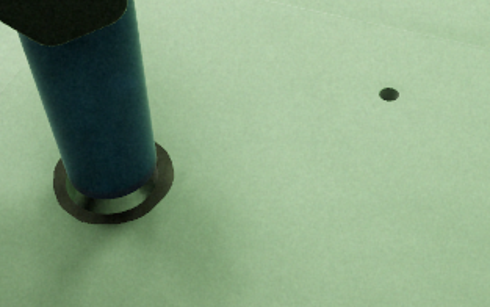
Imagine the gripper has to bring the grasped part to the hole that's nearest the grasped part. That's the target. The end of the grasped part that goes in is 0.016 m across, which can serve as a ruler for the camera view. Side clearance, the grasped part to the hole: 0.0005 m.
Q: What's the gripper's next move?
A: It's lined up and straight, so push it straight in.

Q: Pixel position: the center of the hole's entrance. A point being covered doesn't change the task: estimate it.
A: (111, 175)

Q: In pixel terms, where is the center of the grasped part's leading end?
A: (111, 164)

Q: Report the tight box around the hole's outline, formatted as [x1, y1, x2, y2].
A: [64, 140, 158, 213]

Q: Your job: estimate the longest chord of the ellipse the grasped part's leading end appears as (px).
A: 91

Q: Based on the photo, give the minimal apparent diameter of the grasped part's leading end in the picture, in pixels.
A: 68

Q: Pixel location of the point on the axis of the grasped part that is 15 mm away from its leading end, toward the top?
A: (96, 98)

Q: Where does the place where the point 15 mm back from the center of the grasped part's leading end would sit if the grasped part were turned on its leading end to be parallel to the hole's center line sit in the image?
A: (99, 98)

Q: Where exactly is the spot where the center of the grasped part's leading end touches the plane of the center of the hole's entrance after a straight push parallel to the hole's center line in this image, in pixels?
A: (113, 176)
